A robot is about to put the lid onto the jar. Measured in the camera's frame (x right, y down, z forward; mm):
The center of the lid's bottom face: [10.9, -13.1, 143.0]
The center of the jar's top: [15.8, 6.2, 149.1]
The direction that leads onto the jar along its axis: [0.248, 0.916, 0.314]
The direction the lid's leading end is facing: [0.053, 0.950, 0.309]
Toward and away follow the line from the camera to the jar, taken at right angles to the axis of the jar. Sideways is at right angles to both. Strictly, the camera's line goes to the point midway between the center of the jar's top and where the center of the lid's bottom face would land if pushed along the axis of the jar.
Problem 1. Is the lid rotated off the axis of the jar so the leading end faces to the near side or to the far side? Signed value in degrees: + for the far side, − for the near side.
-1.1
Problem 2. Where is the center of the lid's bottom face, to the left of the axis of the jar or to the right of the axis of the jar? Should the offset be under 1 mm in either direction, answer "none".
none
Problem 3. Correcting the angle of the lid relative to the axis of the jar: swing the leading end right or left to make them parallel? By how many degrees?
right, 11.3°
